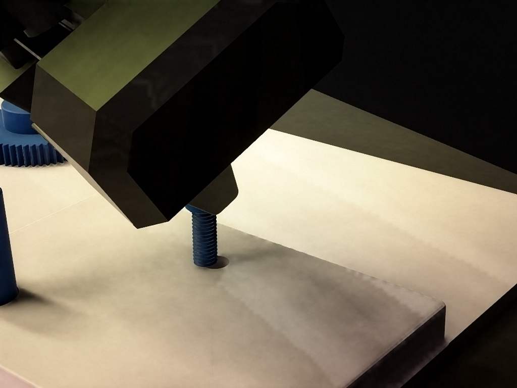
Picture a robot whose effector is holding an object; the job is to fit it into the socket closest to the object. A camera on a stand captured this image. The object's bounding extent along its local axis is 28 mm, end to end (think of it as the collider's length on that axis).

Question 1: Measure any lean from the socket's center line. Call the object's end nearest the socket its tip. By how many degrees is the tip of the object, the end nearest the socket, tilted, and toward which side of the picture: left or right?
2° to the left
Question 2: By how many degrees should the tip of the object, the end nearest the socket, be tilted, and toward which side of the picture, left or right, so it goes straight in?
2° to the right
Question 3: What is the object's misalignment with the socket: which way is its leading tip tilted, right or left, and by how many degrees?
Left, 2 degrees
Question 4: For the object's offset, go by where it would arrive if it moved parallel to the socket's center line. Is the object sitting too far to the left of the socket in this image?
Yes
